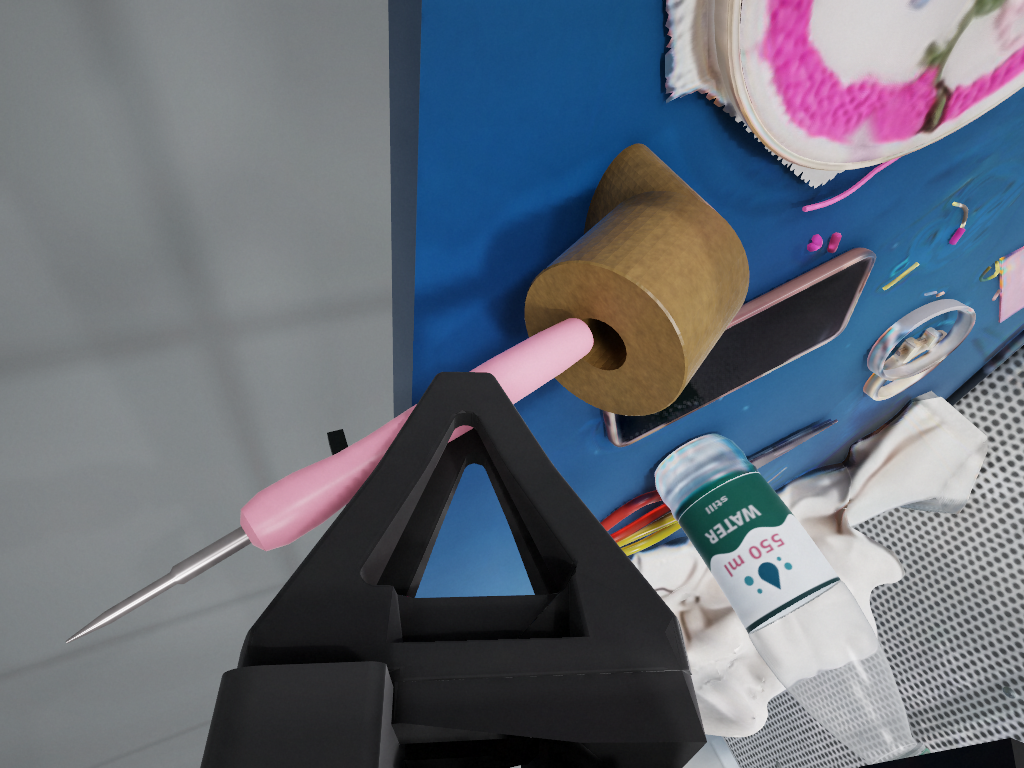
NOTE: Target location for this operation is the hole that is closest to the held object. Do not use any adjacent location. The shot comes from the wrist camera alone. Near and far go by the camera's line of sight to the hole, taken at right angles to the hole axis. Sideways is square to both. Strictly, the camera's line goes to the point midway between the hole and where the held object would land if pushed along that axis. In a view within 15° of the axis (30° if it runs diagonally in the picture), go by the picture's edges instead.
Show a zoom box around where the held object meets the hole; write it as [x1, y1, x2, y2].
[450, 210, 650, 410]
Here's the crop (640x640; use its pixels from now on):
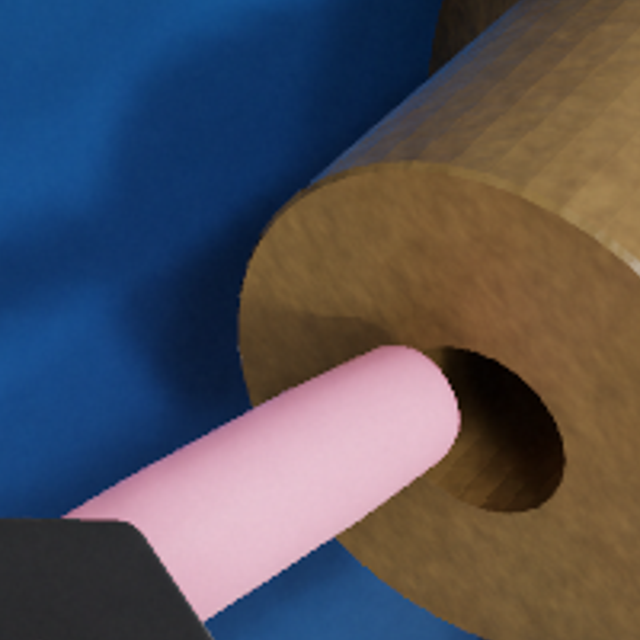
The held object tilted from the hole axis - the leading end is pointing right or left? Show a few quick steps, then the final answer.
Leading end at (417, 398)
20 mm back along its center line: (254, 495)
If it were straight, that would be at (295, 526)
The difference has a component of 51.2 px left
At about 11.63 px/mm, that's 51.2 / 11.63 = 4.4 mm
Its tail end leans asin(4.4 / 20) = 13° that way, so its leading end points right
So: Right
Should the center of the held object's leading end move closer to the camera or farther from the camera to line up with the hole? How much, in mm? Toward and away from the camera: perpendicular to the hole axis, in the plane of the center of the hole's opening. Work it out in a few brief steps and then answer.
Leading end at (417, 398), hole at (475, 432)
Gap along the axis ≈ 3.2 mm
Pushed straight in, it lands at (435, 379)
Its miss has a component of 11.8 px closer to the camera
Scale that way ≈ 7.36 px/mm
Offset = 11.8 / 7.36 = 1.6 mm
So: Farther, 1.6 mm
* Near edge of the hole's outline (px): (524, 380)
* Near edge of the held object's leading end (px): (443, 367)
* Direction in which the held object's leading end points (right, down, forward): [0.76, -0.46, 0.46]
